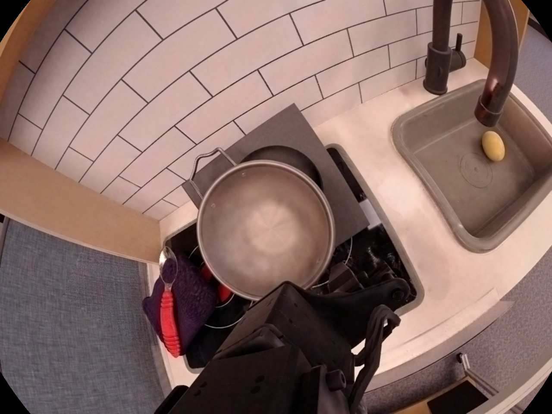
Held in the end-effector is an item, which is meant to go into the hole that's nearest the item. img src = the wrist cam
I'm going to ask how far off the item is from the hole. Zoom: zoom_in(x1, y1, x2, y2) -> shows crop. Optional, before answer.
zoom_in(170, 150, 400, 380)
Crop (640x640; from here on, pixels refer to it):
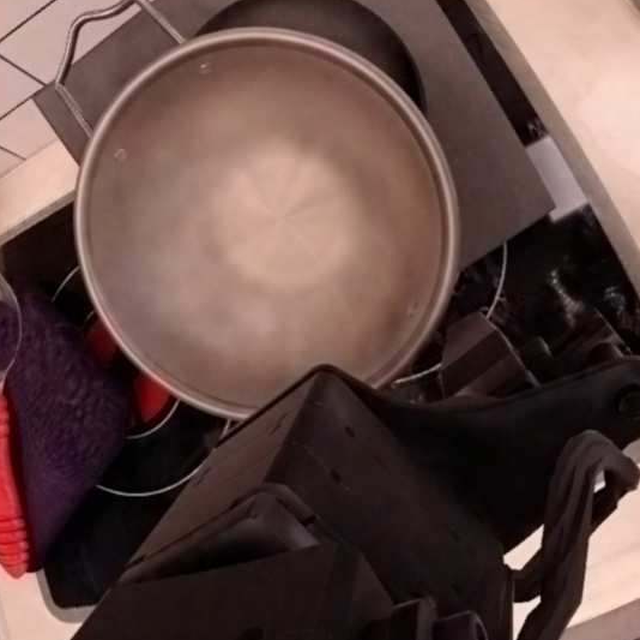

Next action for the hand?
Tilt the item's back end 11° right and 10° down in the image, pivoting on its leading end. Shift the item 4 mm right and 26 mm up in the image. Then guide it straight in.

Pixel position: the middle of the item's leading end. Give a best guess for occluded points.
(280, 218)

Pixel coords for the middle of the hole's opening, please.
(296, 120)

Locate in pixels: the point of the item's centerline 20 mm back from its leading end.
(261, 228)

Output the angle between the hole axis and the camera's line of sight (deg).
10

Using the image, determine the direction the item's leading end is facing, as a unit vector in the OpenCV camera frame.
[0.22, -0.05, 0.97]

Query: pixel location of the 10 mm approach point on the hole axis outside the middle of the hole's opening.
(294, 126)

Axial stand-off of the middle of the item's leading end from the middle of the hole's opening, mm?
Hard to tell from nearly end-on: probably 0 to 15 mm. A side view would help.

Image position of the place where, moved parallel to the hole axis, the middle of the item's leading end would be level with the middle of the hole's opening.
(282, 206)
